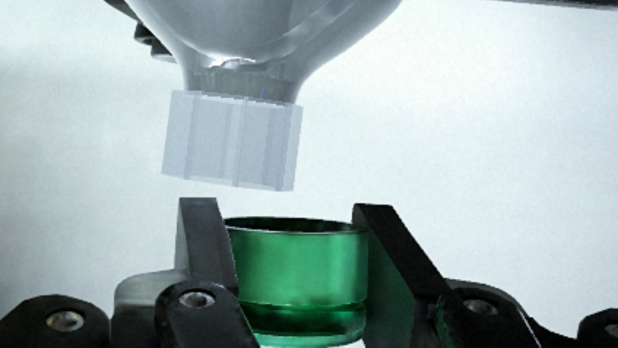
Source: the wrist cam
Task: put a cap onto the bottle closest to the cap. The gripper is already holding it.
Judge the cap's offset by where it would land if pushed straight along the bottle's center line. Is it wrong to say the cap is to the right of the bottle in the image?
No

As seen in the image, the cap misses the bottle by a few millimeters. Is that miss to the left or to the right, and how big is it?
To the right, 12.2 mm

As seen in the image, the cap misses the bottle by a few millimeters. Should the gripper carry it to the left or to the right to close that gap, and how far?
To the left, 12.2 mm

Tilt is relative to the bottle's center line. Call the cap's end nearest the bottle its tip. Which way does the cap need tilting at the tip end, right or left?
Right
